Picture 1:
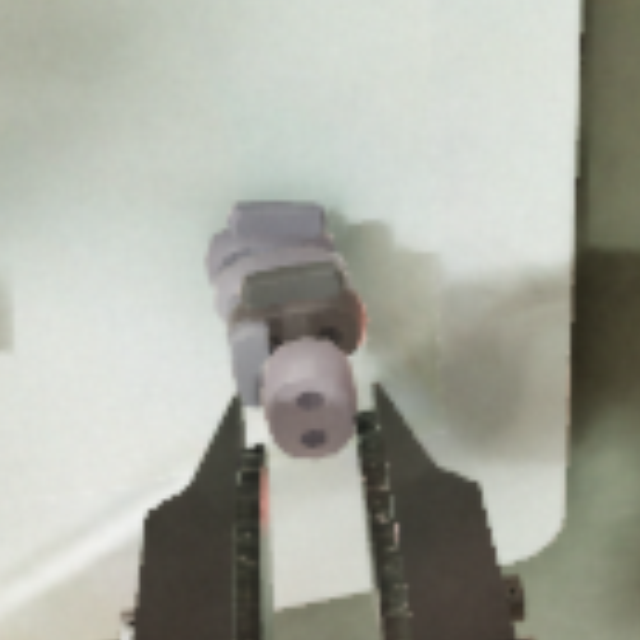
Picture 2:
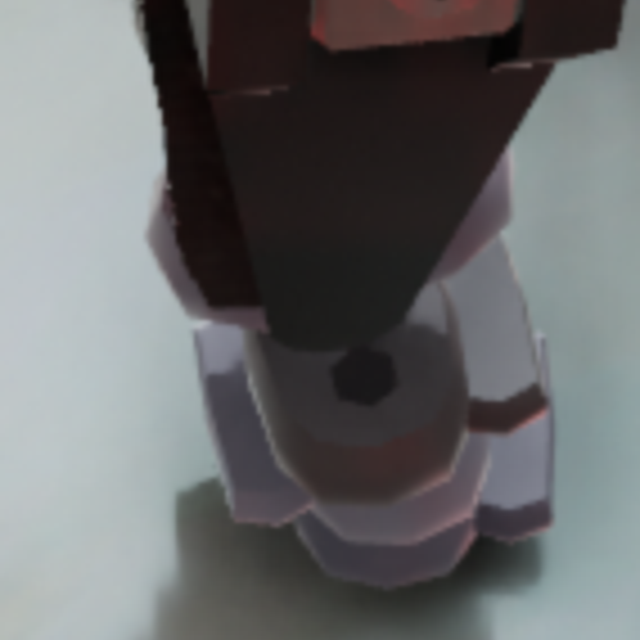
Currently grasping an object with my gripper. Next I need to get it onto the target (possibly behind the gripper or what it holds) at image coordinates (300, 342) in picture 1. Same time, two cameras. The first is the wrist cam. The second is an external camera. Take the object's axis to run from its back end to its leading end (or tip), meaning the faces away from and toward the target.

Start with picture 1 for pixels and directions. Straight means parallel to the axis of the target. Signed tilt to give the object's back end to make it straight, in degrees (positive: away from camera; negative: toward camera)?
-8.1°

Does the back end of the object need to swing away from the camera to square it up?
No

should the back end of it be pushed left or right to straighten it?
right
